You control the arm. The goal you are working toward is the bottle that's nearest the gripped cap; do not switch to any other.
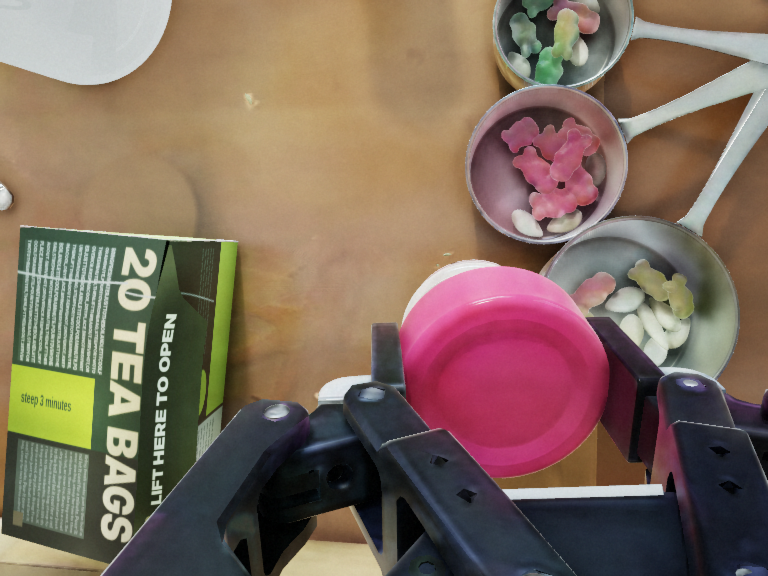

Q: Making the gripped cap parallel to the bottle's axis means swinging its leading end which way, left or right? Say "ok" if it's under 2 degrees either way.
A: right
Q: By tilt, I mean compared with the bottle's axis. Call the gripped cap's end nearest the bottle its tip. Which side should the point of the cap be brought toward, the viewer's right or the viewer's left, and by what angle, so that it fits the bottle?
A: The viewer's right, 8°
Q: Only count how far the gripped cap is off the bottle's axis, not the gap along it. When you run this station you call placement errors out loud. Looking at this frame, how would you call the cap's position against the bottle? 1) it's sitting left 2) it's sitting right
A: 2
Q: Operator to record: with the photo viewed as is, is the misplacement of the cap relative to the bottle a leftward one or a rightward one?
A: Rightward
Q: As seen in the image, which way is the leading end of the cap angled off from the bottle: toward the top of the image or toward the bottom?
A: top
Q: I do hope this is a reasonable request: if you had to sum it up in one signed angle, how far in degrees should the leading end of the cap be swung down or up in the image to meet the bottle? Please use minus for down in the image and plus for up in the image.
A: -19°
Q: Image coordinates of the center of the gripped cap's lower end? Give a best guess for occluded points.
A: [491, 356]
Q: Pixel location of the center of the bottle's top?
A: [474, 338]
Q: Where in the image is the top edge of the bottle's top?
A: [474, 265]
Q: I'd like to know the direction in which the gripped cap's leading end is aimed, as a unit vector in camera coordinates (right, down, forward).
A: [-0.01, -0.37, 0.93]
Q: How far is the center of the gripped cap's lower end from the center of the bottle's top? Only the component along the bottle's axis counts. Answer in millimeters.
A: Unclear when looking along the axis: about 36 to 58 mm. A side view would settle it.
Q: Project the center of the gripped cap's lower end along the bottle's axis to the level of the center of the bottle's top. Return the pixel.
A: [486, 337]
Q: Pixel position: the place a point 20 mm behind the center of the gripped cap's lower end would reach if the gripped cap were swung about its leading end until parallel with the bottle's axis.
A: [494, 369]
